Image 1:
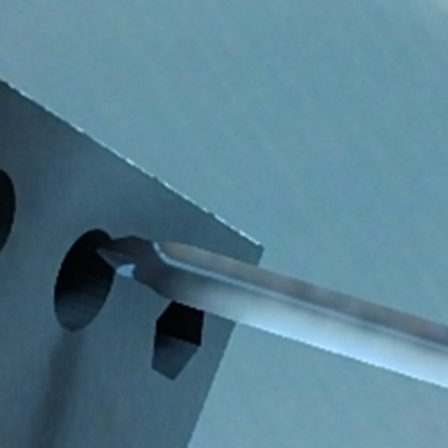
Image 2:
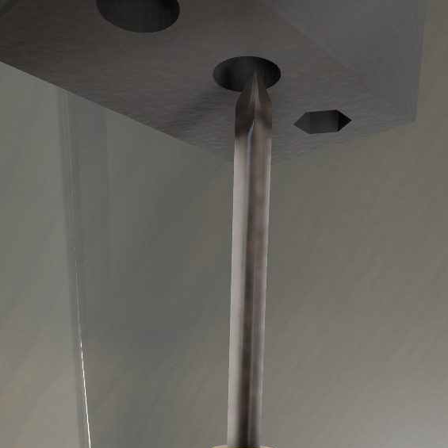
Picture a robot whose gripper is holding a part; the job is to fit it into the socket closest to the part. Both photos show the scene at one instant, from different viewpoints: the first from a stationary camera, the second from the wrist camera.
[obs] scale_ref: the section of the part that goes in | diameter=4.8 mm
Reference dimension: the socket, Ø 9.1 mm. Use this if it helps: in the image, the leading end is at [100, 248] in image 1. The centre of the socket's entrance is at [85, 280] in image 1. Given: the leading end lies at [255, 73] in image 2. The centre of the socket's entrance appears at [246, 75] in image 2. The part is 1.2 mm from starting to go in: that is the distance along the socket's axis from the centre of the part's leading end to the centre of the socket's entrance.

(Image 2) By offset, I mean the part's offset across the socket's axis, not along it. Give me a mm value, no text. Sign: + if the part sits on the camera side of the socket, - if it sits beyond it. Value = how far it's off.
3

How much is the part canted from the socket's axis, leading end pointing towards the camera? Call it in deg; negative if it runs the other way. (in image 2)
-1

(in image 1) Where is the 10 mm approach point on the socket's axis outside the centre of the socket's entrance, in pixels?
[181, 312]

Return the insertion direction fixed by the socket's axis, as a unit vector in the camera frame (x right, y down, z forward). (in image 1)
[-0.84, -0.26, 0.47]

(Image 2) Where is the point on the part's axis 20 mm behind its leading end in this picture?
[250, 240]

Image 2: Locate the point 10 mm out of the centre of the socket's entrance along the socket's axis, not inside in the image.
[244, 158]

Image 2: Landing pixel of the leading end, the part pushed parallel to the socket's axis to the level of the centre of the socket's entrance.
[255, 62]

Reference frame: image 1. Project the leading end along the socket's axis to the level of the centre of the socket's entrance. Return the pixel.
[88, 244]

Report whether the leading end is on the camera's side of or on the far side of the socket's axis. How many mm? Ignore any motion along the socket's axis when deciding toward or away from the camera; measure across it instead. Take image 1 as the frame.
1 mm to the camera's side

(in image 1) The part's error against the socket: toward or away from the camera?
Toward
